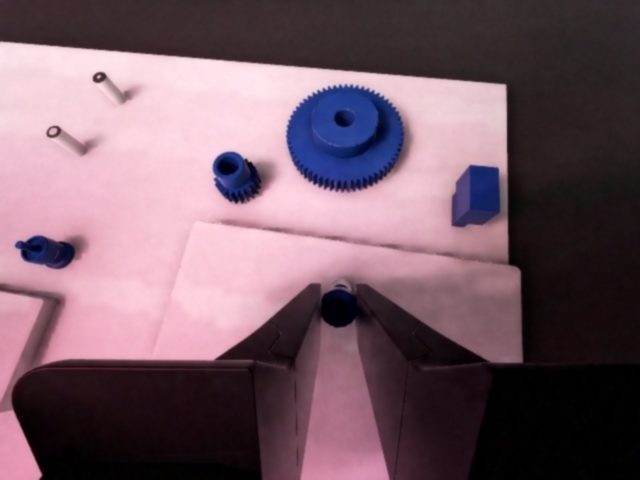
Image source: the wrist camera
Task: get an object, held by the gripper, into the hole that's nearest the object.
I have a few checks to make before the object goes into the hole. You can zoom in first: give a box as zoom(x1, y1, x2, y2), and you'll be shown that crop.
zoom(270, 240, 370, 340)
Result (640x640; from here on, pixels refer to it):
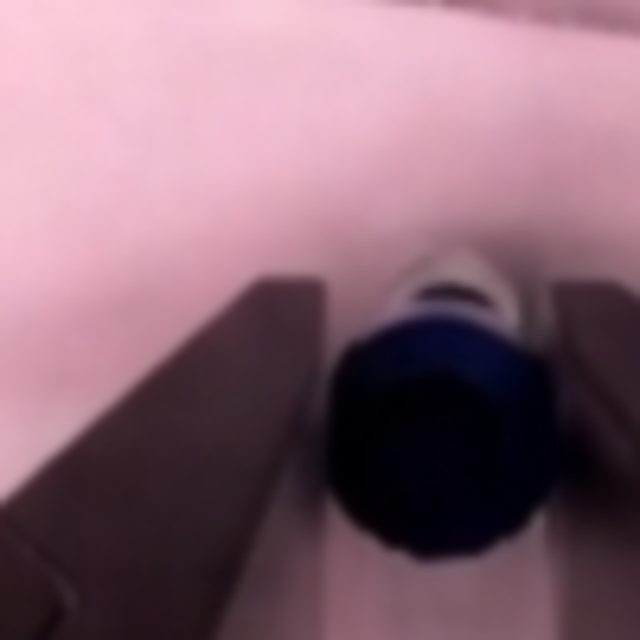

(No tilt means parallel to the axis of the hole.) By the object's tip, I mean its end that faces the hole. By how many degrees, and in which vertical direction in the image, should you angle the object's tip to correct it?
15° down

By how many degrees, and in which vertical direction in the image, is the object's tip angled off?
15° up

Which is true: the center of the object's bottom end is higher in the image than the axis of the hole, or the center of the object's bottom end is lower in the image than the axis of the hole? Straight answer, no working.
Lower

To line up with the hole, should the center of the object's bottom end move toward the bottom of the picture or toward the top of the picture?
Up

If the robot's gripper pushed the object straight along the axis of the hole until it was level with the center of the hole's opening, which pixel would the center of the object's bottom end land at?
[444, 355]

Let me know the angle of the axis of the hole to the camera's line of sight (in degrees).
8°

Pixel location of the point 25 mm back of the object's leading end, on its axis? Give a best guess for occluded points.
[441, 421]

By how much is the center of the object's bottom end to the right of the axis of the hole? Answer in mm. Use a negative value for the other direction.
-1

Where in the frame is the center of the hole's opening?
[451, 318]

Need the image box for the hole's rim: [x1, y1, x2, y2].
[385, 253, 517, 385]

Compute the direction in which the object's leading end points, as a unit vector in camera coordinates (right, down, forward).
[0.07, 0.04, 1.00]

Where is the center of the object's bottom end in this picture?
[444, 352]

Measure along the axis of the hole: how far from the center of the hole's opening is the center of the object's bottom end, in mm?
Can't tell exactly when looking along the axis: probably 0 to 10 mm. A side view would help.
